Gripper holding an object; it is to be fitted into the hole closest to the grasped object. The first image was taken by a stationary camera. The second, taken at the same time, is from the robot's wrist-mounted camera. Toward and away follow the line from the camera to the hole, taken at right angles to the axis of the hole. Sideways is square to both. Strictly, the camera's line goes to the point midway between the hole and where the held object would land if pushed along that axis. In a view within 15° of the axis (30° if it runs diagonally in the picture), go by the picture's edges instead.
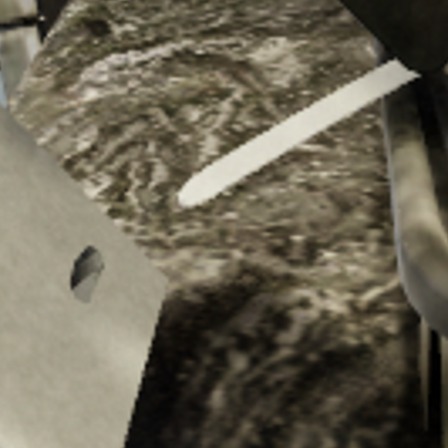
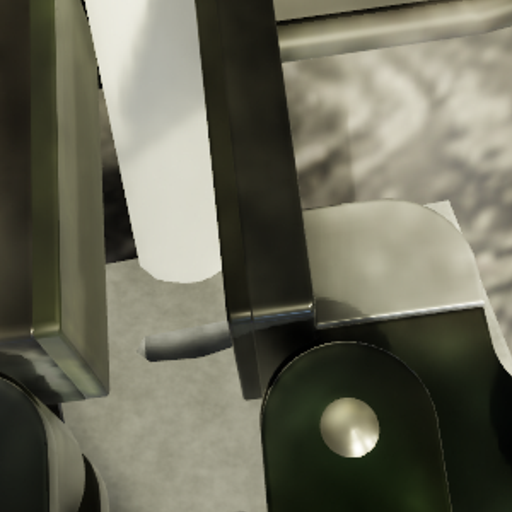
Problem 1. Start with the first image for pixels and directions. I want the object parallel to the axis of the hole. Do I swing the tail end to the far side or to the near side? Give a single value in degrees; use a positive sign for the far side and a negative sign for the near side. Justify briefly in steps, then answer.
If it were straight, the object would be seen about 70° from end-on
It's seen about 78° from end-on
Its tail end leans 78 - 70 = 8° to the far side, so its leading end points to the near side
Answer: -8
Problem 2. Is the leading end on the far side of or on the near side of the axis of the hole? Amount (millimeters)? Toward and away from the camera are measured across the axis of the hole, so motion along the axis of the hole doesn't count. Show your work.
The first image: leading end at (180, 199), hole at (86, 271)
The second image: leading end at (199, 276), hole at (194, 342)
Let g be the gap along the axis, d the offset away from the first image's camera, and s the offset downward in the first image
s ≈ 0.0 mm
In the first image it looks 16.7 mm out along the axis: 0.89 g + 0.46 d = 16.7
In the second image it looks 0.4 mm across the axis (right is positive): -1.0 d = 0.4
Solving: g = 19.0 mm, d = -0.4 mm
Answer: Near side, 0.4 mm
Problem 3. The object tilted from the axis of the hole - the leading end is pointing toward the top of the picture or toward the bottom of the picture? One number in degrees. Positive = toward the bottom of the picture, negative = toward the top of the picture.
-4
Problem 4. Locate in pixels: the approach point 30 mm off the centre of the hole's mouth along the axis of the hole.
(242, 153)
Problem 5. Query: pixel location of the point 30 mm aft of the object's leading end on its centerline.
(365, 87)
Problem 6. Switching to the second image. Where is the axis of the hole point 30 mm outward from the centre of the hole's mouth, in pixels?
(197, 230)
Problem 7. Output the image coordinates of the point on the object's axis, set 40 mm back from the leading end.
(144, 51)
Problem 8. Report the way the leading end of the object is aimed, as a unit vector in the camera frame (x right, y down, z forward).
[0.10, 0.62, 0.78]
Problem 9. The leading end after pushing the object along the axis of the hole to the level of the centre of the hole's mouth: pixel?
(197, 342)
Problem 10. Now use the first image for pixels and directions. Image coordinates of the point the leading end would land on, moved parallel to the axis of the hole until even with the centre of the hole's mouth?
(85, 272)
